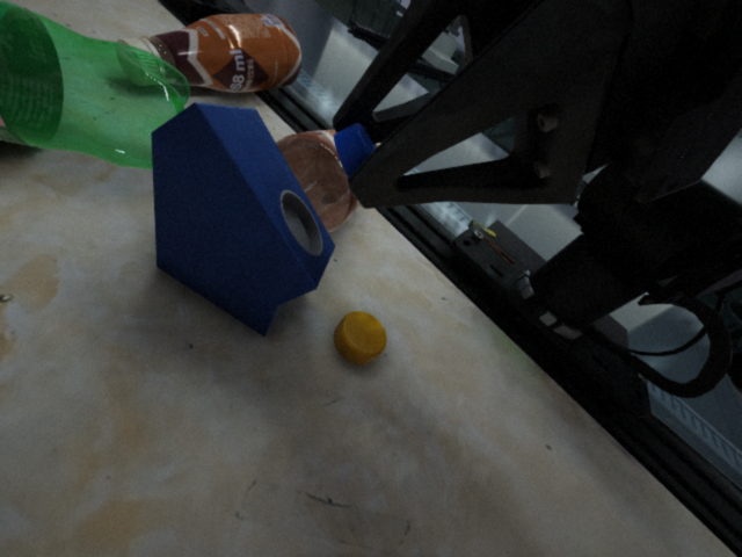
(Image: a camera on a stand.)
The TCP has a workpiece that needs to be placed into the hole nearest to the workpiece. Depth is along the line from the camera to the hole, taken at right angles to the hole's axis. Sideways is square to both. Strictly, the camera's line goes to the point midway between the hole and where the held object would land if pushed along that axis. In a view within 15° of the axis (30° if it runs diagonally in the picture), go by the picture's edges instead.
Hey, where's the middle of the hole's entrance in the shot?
[303, 223]
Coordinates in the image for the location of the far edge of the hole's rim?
[312, 217]
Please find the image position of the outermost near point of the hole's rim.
[291, 230]
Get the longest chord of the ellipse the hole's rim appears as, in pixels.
68
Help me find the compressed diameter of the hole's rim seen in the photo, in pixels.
24
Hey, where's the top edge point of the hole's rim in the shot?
[286, 192]
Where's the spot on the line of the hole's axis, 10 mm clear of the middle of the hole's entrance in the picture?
[321, 214]
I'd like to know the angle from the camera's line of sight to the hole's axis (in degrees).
68
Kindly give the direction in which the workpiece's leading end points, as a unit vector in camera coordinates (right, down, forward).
[-0.90, 0.35, 0.27]
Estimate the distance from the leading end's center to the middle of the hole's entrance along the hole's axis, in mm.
31.8
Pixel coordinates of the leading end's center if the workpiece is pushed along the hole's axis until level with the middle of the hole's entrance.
[290, 201]
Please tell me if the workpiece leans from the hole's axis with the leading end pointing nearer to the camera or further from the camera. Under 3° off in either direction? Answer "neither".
neither
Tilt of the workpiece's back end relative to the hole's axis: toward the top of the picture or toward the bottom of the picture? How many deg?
1° down
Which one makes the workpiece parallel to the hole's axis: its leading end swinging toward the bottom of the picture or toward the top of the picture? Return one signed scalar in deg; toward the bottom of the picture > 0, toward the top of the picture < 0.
1
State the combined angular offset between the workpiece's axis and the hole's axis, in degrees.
2
